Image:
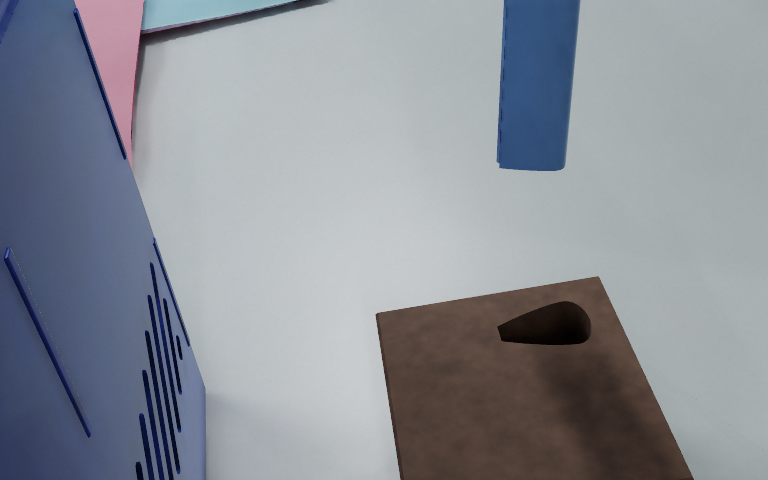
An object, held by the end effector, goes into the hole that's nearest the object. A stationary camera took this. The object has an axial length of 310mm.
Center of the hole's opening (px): (544, 326)
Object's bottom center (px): (531, 162)
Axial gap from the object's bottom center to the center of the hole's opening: 29.8 mm
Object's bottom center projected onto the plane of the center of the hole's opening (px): (536, 284)
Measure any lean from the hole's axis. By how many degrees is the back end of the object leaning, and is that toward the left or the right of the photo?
5.3°, toward the right.
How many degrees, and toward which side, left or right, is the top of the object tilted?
5.3 degrees, right
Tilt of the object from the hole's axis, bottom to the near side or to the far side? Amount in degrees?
4.2 degrees to the near side
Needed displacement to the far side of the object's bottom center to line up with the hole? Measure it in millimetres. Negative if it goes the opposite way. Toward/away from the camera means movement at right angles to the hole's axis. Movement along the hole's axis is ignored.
-12.8
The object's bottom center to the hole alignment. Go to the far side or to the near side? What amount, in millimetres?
12.8 mm to the near side
